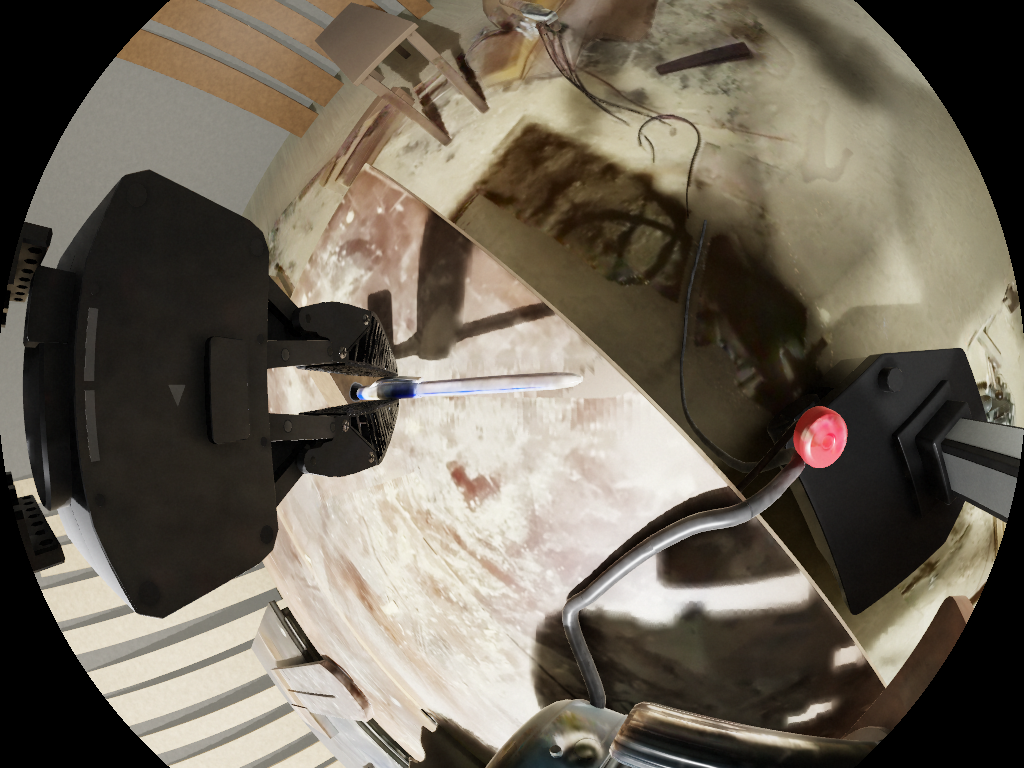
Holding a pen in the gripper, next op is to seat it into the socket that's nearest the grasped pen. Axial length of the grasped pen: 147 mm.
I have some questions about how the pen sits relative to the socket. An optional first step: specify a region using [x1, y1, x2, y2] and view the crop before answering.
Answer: [310, 340, 410, 440]
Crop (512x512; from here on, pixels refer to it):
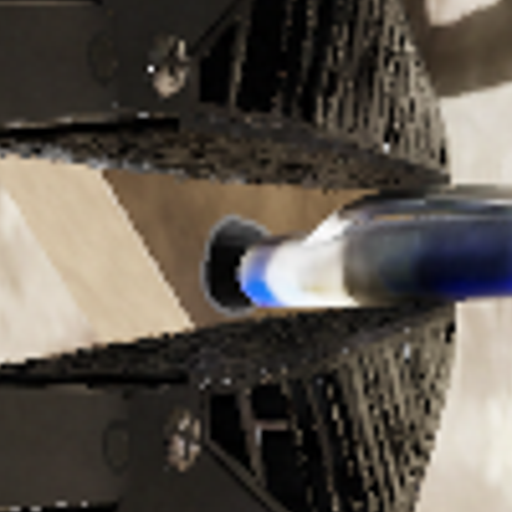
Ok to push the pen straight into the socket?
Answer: No. Swing the pen's tail end 7° farther from the camera, pivoting on its leading end. Shift the pen 2.3 mm closer to the camera. Then push it straight in.
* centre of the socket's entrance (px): (240, 267)
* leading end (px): (262, 270)
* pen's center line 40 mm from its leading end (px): (455, 259)
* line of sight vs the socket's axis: 38°
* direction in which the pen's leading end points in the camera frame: [-0.83, 0.05, 0.56]
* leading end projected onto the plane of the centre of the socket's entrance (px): (254, 270)
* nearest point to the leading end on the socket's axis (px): (247, 267)
